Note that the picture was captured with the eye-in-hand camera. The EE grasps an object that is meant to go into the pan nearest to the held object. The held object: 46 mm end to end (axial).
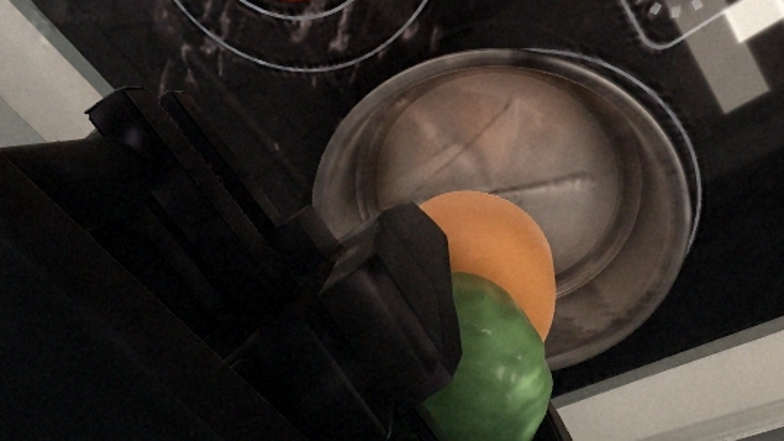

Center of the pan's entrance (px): (492,240)
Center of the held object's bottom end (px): (470,264)
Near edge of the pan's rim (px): (504,65)
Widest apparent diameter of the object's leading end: 158 px
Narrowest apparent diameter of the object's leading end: 140 px
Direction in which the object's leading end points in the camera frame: [0.20, -0.29, 0.94]
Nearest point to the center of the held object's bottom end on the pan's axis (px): (491,267)
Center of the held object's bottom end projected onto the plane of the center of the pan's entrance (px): (473,237)
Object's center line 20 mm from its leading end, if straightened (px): (465,323)
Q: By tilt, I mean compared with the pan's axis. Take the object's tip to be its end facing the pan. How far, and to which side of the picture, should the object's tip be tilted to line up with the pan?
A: 3° to the left
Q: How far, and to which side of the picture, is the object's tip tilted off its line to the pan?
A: 3° to the right
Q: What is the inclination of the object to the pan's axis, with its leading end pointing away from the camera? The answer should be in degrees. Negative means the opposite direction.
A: +7
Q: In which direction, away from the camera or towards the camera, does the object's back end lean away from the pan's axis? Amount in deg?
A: Towards, 7°
